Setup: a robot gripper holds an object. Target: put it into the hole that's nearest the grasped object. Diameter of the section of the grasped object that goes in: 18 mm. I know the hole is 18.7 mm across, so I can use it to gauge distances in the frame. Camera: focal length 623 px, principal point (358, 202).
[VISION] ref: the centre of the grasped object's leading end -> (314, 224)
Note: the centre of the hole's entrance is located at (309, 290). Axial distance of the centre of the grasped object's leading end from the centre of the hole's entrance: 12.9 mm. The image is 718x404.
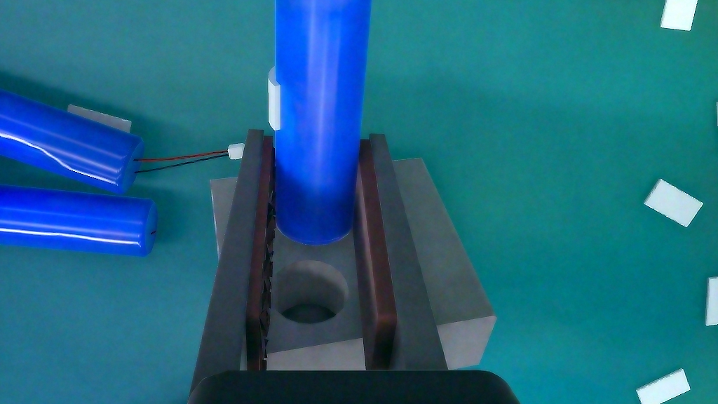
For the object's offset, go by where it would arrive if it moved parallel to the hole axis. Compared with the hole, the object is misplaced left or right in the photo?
Right
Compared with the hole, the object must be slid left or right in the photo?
Left
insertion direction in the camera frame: [-0.07, 0.71, 0.70]
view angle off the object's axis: 53°
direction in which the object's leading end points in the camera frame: [-0.08, 0.82, 0.57]
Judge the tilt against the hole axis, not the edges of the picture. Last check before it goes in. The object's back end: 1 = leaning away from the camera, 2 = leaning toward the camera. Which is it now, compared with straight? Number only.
1
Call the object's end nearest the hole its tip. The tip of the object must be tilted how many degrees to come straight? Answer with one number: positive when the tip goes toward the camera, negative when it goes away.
-10°
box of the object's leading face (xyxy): [275, 201, 353, 248]
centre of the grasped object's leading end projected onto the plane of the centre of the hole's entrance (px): (313, 259)
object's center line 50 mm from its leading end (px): (323, 12)
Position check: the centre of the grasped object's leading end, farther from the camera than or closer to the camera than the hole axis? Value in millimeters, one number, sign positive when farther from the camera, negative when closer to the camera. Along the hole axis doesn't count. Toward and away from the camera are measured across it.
+9.6
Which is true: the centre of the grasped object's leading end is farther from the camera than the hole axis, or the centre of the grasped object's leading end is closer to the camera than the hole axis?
farther
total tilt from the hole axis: 10°
